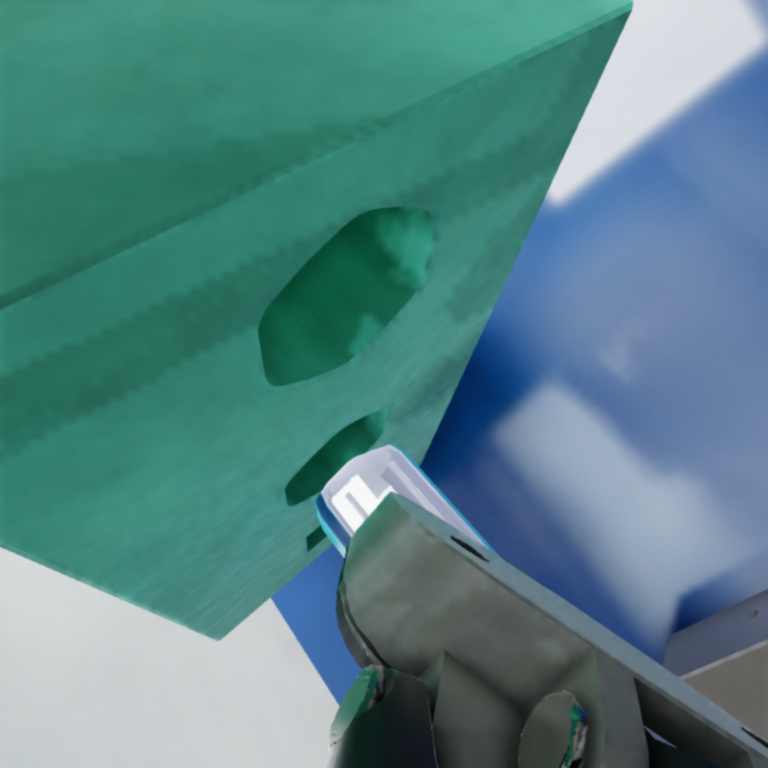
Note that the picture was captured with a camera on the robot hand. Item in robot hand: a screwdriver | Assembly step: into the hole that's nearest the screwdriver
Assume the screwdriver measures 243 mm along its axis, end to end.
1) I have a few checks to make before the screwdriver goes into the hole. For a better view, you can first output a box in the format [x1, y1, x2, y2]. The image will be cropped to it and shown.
[210, 350, 410, 550]
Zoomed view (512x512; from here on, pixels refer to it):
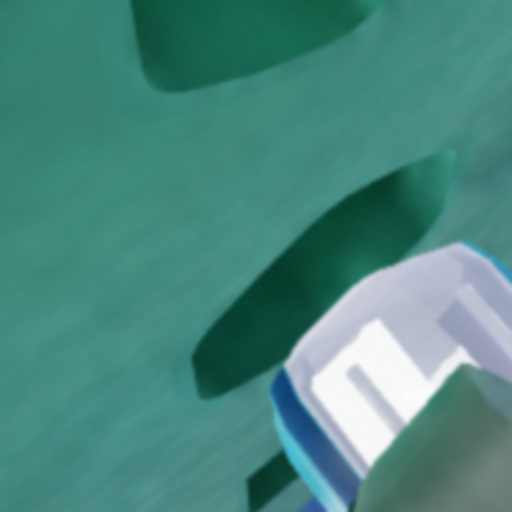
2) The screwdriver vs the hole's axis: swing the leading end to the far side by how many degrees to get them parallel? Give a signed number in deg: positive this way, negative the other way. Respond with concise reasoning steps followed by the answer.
If it were straight, the screwdriver would be seen about 77° from end-on
It's seen about 71° from end-on
Its tail end leans 77 - 71 = 6° to the near side, so its leading end points to the far side
Final answer: -6
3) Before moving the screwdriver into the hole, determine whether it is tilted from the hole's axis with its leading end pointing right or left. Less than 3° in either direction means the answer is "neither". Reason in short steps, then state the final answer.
Leading end at (359, 317)
10 mm back along its center line: (436, 410)
If it were straight, that would be at (440, 409)
The difference has a component of 4.0 px left
At about 12.83 px/mm, that's 4.0 / 12.83 = 0.3 mm
Its tail end leans asin(0.3 / 10) = 2° that way, so its leading end points right
Final answer: neither
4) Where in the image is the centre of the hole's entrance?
(328, 276)
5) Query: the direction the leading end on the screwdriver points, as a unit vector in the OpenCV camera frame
[-0.63, -0.67, 0.40]
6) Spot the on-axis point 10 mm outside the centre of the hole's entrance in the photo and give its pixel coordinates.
(408, 366)
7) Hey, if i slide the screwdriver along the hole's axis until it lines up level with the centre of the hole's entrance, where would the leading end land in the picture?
(324, 278)
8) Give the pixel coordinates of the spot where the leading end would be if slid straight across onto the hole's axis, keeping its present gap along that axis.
(363, 315)
